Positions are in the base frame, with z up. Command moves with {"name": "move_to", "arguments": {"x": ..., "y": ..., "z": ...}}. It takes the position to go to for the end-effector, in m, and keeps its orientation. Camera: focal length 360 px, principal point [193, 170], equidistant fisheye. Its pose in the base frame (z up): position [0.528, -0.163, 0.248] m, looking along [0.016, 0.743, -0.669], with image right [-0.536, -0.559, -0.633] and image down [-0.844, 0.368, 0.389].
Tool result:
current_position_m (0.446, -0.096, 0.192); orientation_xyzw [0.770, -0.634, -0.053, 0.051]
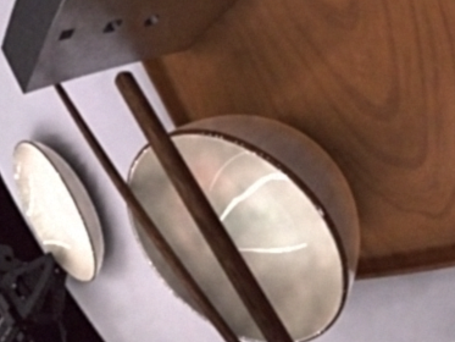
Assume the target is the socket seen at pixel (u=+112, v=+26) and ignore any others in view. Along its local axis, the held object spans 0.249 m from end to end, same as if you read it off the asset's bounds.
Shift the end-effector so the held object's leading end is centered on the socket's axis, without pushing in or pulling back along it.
{"name": "move_to", "arguments": {"x": 0.446, "y": -0.096, "z": 0.183}}
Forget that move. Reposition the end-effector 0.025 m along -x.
{"name": "move_to", "arguments": {"x": 0.421, "y": -0.096, "z": 0.192}}
